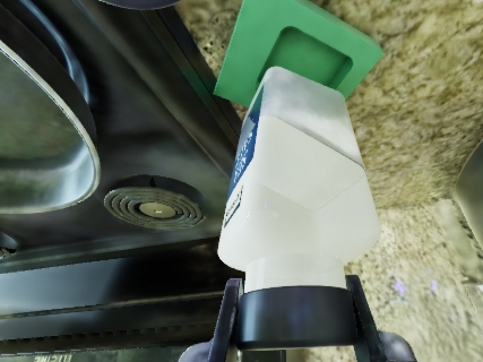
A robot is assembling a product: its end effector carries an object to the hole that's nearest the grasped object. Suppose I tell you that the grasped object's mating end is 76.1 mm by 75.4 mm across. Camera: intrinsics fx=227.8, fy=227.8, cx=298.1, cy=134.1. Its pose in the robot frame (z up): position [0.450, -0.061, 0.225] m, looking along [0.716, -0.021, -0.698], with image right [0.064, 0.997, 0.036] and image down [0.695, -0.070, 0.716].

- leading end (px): (291, 108)
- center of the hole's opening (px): (302, 76)
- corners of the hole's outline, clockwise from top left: (283, 21), (357, 60), (315, 115), (251, 90)
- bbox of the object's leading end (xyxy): [243, 61, 345, 141]
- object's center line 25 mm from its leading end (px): (292, 126)
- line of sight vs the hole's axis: 31.5 degrees
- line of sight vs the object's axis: 40.1 degrees
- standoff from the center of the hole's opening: 29.7 mm
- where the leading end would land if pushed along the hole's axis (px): (291, 90)
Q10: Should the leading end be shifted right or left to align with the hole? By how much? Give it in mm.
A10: right, 11.9 mm
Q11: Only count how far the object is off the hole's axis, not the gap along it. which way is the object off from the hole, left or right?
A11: left
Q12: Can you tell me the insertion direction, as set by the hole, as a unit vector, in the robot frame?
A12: [0.00, 0.00, -1.00]
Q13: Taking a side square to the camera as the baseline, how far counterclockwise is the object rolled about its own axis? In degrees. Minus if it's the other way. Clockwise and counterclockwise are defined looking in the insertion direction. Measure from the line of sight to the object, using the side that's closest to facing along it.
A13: -26.9
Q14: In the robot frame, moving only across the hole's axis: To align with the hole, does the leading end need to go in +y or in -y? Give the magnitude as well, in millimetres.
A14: +y, 12.3 mm
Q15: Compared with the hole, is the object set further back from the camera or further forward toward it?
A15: Further back
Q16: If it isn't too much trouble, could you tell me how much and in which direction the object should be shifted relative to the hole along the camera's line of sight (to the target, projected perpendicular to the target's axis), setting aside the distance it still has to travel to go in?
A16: 15.7 mm toward the camera
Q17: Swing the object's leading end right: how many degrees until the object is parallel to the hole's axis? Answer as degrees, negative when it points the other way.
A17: 0.2
